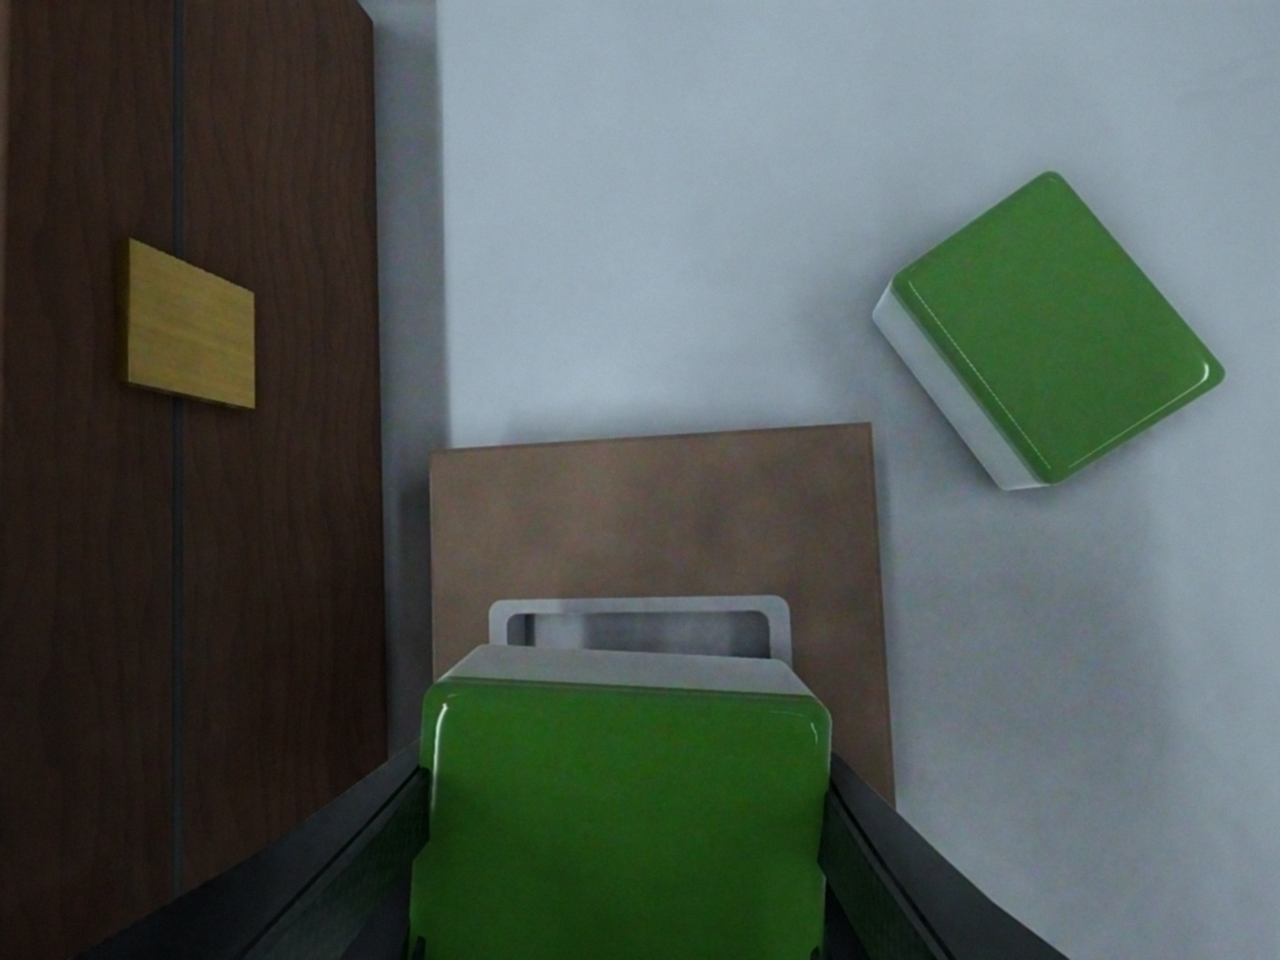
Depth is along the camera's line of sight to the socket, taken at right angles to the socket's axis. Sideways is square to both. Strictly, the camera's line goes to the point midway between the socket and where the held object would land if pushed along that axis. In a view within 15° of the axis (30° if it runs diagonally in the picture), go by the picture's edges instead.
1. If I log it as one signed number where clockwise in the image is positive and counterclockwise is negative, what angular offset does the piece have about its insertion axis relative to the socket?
5°

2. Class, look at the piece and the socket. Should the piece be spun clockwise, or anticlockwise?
anticlockwise

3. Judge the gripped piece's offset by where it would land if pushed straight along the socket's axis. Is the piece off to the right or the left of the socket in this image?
The right

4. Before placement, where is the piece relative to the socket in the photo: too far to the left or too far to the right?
It's too far to the right.

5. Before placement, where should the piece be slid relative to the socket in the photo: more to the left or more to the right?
It should be slid more to the left.

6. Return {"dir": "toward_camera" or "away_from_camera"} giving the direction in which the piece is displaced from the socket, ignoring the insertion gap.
{"dir": "away_from_camera"}

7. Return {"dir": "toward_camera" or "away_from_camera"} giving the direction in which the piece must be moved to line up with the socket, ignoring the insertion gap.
{"dir": "toward_camera"}

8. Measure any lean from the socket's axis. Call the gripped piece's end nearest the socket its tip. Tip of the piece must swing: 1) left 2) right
2
